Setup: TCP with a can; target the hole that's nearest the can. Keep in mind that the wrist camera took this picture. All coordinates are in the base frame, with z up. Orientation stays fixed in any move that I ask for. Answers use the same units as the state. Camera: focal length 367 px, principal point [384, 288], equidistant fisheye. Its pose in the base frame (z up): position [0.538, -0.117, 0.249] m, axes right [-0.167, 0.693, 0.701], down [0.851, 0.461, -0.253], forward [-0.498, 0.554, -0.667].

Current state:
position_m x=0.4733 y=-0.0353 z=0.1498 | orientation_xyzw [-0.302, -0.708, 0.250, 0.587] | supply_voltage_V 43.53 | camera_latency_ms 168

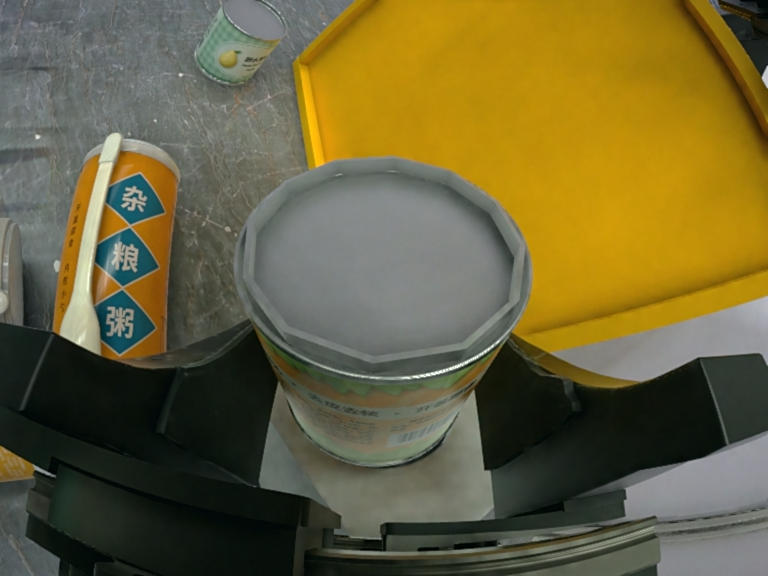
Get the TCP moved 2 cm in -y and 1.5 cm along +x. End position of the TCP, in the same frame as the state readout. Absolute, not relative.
x=0.4883 y=-0.0553 z=0.1498
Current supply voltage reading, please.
43.53 V
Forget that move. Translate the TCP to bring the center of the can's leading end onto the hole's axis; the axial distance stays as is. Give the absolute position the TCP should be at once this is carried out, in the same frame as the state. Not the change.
x=0.4681 y=-0.0318 z=0.1520
